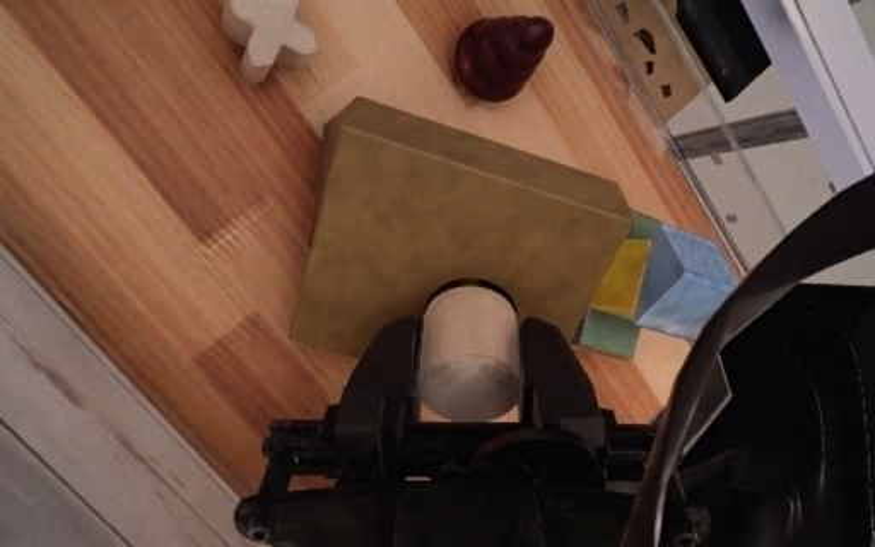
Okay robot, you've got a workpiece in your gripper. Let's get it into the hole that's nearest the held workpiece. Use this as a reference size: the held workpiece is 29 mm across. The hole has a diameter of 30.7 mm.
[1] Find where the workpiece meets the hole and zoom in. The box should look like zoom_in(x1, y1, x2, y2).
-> zoom_in(360, 230, 550, 420)
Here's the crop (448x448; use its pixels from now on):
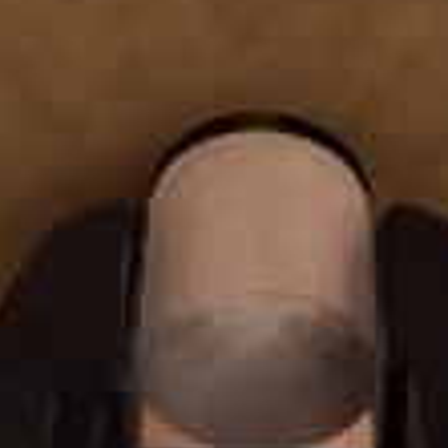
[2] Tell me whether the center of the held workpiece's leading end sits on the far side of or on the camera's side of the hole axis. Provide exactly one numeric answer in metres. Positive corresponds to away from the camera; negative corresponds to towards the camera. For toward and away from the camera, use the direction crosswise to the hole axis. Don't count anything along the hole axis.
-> -0.002
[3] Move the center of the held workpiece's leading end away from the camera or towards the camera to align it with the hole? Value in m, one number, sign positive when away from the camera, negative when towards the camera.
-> 0.002
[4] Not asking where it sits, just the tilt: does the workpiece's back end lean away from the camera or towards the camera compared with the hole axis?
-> Away
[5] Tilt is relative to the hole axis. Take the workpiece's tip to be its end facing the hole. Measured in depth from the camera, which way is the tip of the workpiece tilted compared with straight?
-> Toward the camera
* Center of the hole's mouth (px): (258, 207)
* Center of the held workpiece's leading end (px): (258, 211)
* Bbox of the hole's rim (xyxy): [146, 111, 370, 296]
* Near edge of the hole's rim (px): (261, 111)
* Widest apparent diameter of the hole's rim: 225 px
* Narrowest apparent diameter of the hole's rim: 184 px
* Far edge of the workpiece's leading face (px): (255, 289)
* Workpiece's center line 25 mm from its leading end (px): (258, 349)
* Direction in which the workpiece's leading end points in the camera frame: [0.04, -0.61, 0.79]
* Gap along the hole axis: 0.004 m
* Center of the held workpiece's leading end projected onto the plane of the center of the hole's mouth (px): (259, 193)
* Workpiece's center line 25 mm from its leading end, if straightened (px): (254, 331)
